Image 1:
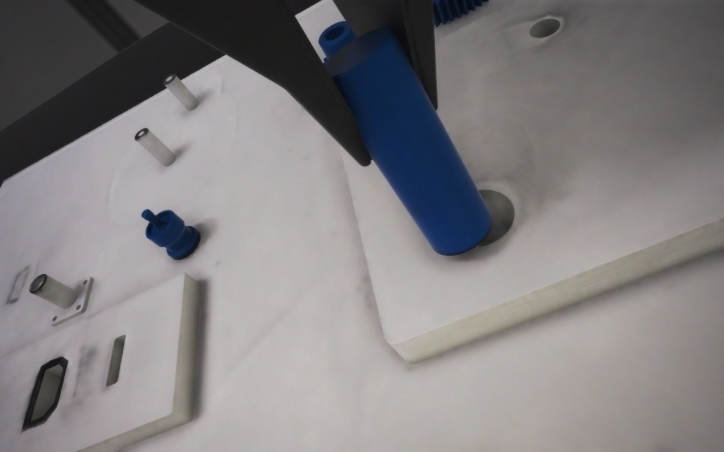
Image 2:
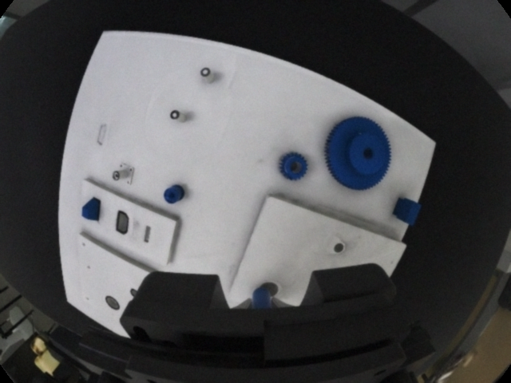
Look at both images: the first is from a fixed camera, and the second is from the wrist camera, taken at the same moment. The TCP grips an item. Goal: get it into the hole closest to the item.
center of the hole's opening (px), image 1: (478, 217)
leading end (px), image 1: (461, 231)
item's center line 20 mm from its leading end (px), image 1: (424, 169)
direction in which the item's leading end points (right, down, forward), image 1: [0.51, 0.67, 0.53]
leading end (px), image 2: (261, 295)
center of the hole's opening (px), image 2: (268, 289)
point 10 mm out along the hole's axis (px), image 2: (269, 296)
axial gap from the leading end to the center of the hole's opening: 4.1 mm
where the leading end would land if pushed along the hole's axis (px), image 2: (261, 292)
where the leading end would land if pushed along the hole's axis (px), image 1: (465, 240)

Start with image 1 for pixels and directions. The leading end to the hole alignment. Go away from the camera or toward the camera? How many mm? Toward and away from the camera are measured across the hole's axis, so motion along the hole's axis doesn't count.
5.2 mm away

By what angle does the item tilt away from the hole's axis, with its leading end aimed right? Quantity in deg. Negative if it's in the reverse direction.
5

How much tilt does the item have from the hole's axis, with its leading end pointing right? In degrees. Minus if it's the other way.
5

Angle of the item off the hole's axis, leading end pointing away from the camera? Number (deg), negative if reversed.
-13

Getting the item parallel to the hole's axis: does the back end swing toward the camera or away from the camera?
toward

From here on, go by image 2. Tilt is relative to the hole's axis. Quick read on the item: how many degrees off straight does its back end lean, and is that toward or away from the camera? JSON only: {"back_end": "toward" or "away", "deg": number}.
{"back_end": "toward", "deg": 14}

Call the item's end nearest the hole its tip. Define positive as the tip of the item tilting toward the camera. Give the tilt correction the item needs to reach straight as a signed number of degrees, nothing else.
14
